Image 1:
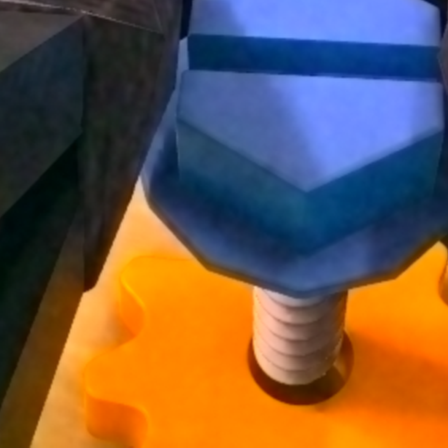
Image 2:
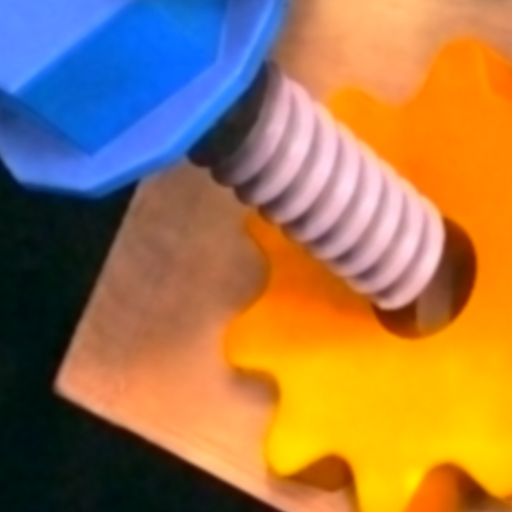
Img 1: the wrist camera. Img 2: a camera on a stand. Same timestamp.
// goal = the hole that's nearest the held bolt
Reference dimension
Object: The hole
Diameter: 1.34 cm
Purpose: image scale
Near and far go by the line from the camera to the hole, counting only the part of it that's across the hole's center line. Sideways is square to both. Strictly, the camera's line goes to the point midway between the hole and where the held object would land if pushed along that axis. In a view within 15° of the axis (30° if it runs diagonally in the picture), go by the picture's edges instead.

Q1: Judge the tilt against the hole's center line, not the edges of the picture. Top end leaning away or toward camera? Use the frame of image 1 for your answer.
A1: toward
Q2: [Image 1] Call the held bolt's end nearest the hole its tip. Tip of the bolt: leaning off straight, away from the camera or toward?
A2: Away
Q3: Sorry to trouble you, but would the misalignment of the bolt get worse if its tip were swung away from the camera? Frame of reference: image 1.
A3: Yes
